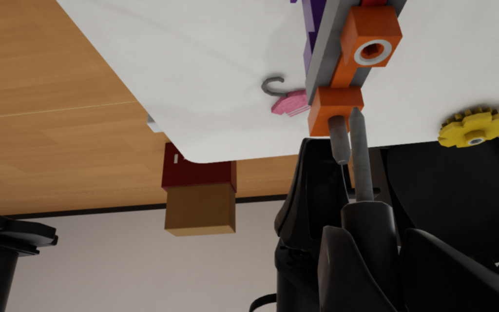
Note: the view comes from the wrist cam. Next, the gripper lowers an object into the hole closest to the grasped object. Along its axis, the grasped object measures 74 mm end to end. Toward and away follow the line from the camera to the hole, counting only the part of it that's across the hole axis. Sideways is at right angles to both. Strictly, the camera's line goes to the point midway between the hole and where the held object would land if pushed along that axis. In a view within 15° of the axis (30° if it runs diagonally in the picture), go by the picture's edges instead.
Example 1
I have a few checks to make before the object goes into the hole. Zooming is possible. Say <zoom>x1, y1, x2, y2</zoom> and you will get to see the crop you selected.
<zoom>280, 30, 490, 240</zoom>
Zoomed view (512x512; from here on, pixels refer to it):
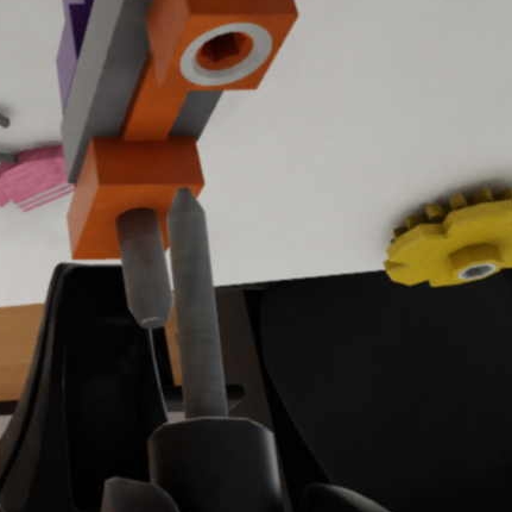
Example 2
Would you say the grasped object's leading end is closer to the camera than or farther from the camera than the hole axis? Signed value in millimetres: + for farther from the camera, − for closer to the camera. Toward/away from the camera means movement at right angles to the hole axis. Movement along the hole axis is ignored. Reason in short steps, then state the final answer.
Leading end at (183, 189), hole at (225, 55)
Gap along the axis ≈ 23.6 mm
Pushed straight in, it lands at (160, 77)
Its miss has a component of 2.0 px farther from the camera
Scale that way ≈ 3.73 px/mm
Offset = 2.0 / 3.73 = 0.5 mm
Final answer: 0.5
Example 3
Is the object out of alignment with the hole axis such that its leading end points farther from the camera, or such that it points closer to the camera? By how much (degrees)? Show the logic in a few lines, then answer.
If it were straight, the object would be seen about 58° from end-on
It's seen about 60° from end-on
Its tail end leans 60 - 58 = 2° farther from the camera, so its leading end points closer to the camera
Final answer: Closer, 2°
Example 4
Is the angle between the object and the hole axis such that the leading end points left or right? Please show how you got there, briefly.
Leading end at (183, 189)
30 mm back along its center line: (200, 363)
If it were straight, that would be at (217, 359)
The difference has a component of 17.2 px left
At about 7.08 px/mm, that's 17.2 / 7.08 = 2.4 mm
Its tail end leans asin(2.4 / 30) = 5° that way, so its leading end points right
Final answer: Right
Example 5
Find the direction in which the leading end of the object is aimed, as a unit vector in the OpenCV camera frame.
[0.03, -0.93, 0.38]
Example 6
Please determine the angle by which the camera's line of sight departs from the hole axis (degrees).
51°
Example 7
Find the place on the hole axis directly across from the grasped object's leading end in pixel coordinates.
(253, 169)
